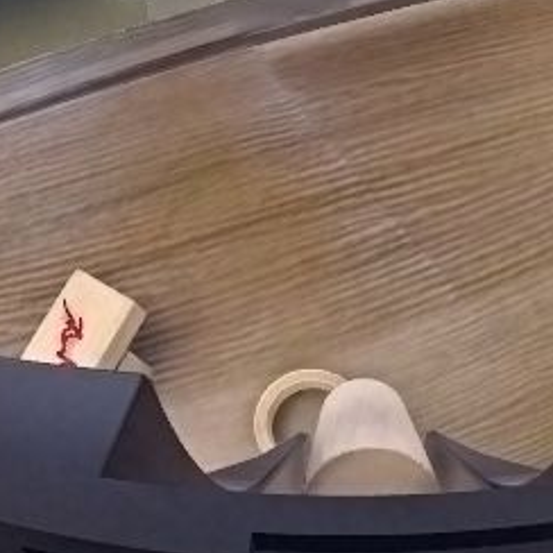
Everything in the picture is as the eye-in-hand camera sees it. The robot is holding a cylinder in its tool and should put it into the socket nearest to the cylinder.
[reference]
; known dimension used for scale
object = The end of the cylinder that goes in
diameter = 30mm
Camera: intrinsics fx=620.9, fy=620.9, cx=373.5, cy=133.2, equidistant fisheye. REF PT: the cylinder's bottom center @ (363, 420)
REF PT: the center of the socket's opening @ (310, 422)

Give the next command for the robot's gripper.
Swing the cylinder's upper end 20° up in the image, pivoting on its bottom. Move the cylinder 19.3 mm left. Then guide it straight in.
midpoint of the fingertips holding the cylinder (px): (364, 445)
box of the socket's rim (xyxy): [265, 380, 356, 467]
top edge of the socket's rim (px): (311, 379)
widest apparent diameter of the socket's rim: 91 px
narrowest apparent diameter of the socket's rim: 86 px
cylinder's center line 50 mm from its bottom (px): (366, 460)
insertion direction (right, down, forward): [-0.02, 0.56, 0.83]
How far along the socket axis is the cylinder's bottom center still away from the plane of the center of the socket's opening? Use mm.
Can't tell exactly when looking along the axis: probably 0 to 19 mm. A side view would settle it.
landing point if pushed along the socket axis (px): (363, 424)
